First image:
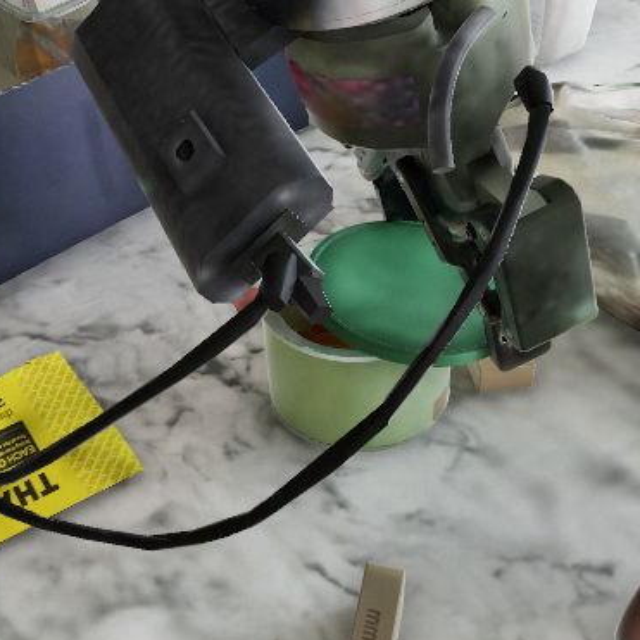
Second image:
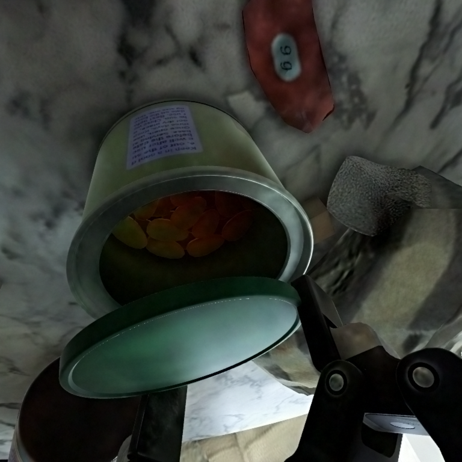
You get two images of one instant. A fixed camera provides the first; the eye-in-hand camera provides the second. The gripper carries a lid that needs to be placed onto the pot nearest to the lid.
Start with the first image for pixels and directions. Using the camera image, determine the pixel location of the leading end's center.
(409, 293)

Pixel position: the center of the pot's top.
(355, 290)

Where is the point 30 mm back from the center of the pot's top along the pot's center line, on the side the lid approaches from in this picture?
(355, 237)

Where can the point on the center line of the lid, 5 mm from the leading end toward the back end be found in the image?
(411, 284)

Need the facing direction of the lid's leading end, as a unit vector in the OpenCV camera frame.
[0.02, 0.72, 0.69]

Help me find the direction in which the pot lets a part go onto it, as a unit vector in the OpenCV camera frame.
[0.20, 0.72, 0.66]

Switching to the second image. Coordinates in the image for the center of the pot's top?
(201, 277)

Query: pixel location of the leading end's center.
(192, 339)

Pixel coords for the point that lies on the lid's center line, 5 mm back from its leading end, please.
(195, 352)

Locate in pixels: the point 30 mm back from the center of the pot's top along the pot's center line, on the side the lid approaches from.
(218, 357)

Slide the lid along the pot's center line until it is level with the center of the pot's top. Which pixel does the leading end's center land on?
(189, 318)

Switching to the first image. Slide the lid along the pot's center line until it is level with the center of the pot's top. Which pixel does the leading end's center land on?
(408, 310)

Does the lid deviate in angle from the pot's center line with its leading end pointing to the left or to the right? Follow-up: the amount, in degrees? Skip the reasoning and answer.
Left, 10 degrees

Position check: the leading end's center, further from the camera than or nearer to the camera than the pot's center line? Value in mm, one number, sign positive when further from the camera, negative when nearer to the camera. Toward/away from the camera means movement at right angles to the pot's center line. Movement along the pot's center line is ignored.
-12.9

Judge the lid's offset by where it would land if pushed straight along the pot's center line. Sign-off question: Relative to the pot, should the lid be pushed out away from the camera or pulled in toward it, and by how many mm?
Out away from the camera, 12.9 mm

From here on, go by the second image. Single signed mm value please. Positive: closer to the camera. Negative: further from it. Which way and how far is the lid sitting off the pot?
-24.6
